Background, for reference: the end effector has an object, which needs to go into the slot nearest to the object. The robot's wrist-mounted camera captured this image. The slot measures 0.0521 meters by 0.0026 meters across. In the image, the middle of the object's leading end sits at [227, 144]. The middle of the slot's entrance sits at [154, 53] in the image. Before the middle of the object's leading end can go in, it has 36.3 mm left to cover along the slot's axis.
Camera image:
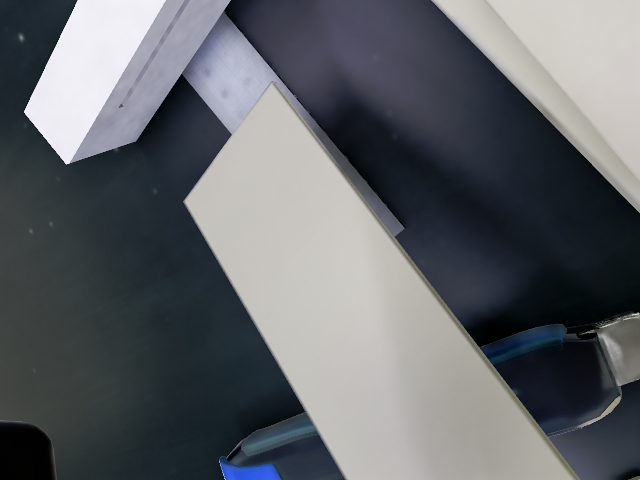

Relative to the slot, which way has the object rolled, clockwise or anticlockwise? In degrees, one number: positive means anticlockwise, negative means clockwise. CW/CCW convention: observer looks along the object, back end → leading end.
-11.1

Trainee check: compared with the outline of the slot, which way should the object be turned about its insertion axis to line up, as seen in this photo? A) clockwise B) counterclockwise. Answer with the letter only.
B

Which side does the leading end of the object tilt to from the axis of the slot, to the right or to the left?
right

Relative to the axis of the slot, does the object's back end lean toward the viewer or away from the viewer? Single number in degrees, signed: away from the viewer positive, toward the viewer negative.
-24.3

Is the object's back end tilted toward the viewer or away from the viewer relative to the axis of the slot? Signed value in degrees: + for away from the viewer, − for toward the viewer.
-24.3

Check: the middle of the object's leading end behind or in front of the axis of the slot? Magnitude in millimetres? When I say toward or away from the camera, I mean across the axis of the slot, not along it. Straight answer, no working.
behind, 3.4 mm
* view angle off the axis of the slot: 66.2°
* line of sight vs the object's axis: 51.5°
